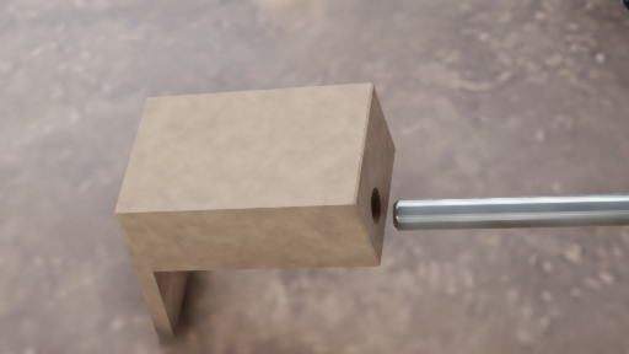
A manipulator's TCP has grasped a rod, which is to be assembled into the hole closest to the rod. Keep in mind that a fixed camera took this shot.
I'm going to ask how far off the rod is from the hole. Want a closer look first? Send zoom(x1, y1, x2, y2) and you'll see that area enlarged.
zoom(290, 100, 500, 310)
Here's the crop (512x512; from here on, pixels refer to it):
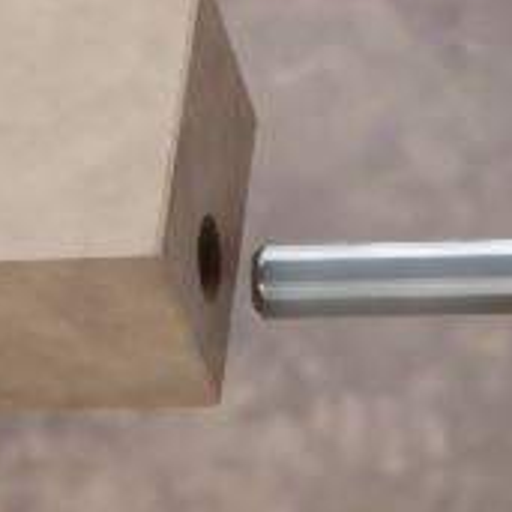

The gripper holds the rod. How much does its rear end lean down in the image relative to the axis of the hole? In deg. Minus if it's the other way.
1

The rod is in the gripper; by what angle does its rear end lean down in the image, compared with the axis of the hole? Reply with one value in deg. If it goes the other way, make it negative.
1

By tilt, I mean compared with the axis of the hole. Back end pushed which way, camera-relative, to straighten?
Toward the camera.

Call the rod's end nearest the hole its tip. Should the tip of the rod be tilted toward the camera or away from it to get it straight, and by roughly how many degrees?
Away from the camera, 8°

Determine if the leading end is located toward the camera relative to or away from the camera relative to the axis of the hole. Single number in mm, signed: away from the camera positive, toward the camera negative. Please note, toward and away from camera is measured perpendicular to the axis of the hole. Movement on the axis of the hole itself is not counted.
4.7

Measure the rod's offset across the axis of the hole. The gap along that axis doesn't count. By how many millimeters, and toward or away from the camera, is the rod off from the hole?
4.7 mm away from the camera.

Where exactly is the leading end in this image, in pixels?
(253, 281)

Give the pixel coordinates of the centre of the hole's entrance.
(209, 259)

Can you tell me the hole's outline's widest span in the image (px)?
93 px

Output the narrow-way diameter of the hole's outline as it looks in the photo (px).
23 px

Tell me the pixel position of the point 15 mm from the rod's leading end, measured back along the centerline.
(410, 277)

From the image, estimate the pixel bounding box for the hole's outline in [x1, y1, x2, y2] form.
[198, 213, 221, 306]

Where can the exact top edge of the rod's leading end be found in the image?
(252, 243)

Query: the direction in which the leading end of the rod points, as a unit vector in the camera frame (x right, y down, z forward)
[-0.99, 0.03, 0.15]

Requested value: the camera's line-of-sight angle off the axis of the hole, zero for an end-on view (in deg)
76°

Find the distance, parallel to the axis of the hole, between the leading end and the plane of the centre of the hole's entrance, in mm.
3.1 mm

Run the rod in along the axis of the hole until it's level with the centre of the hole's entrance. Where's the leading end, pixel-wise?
(222, 282)
